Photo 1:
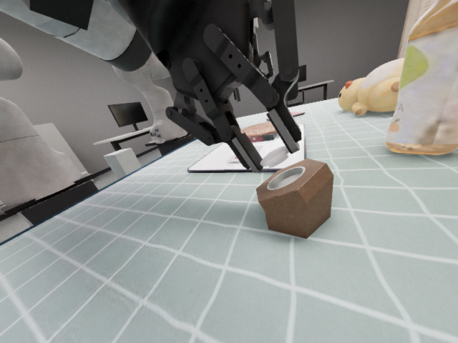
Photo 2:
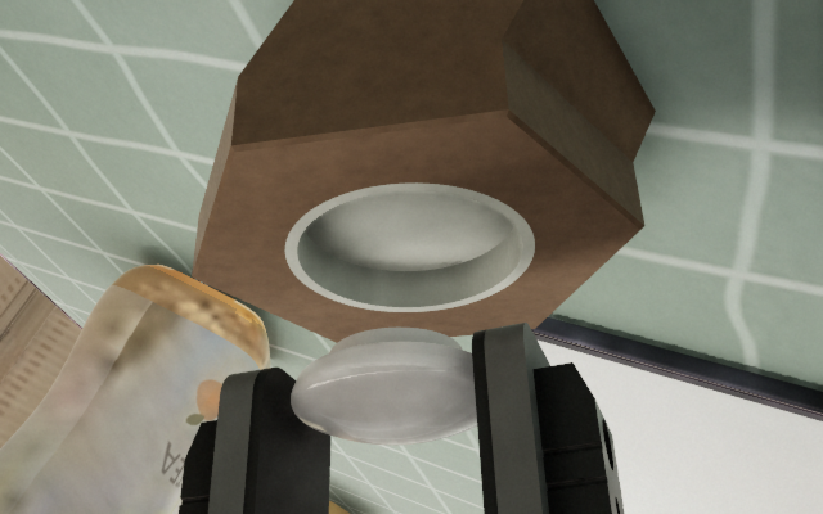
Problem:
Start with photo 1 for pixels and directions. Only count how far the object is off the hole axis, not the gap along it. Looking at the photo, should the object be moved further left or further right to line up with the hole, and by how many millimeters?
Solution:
Further left, 2.9 mm

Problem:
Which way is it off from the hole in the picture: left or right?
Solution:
Right

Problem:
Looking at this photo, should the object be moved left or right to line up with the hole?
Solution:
It should be moved left.
